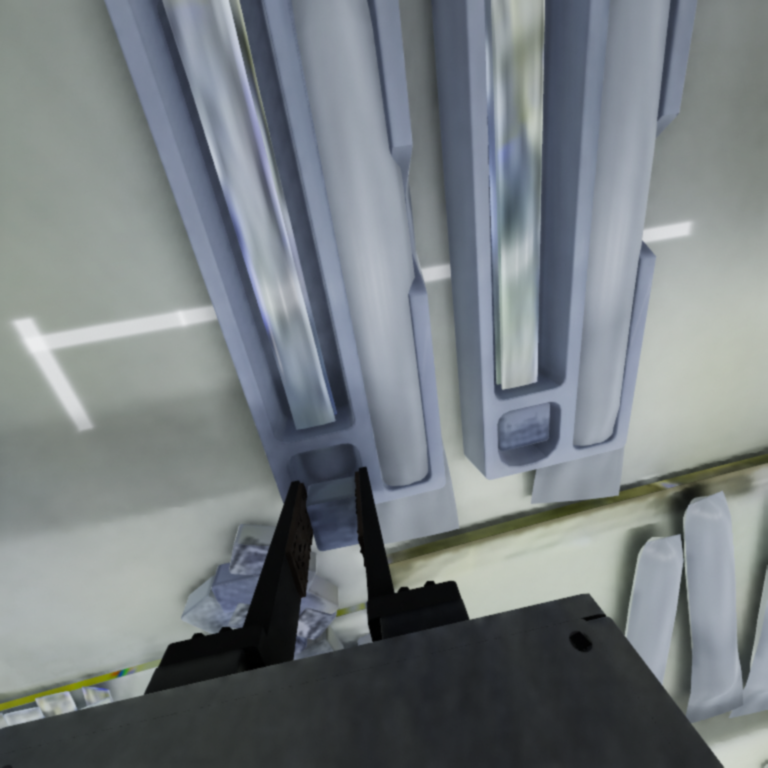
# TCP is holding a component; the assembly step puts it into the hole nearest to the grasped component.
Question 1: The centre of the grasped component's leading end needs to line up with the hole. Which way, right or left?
left

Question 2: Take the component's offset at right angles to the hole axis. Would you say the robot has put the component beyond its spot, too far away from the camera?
Yes

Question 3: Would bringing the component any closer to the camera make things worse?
No

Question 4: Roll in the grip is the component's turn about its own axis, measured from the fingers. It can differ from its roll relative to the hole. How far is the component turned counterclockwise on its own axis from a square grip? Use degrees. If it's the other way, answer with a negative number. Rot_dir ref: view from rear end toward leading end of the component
-1

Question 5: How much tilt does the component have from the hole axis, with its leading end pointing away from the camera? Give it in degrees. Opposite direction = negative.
0

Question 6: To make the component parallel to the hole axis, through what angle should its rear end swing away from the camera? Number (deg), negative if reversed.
0

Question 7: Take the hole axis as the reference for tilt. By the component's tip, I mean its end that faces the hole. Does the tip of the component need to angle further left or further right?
Further left

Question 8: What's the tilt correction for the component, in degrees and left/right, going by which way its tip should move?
3° left

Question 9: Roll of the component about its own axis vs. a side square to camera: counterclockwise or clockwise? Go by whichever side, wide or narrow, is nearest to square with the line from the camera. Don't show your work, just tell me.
counterclockwise

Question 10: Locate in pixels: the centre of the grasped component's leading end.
(338, 501)

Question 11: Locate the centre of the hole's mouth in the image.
(328, 476)

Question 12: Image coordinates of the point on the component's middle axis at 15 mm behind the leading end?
(338, 522)

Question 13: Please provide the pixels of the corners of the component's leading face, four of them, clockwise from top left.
(307, 483), (358, 473), (367, 518), (320, 528)

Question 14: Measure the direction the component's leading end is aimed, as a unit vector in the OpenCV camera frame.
[-0.11, -0.38, 0.92]

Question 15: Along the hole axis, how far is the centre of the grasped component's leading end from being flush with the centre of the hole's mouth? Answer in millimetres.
3 mm

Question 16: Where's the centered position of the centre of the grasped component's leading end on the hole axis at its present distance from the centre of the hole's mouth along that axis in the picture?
(328, 480)

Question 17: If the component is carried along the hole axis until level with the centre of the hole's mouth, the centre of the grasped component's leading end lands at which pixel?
(338, 498)
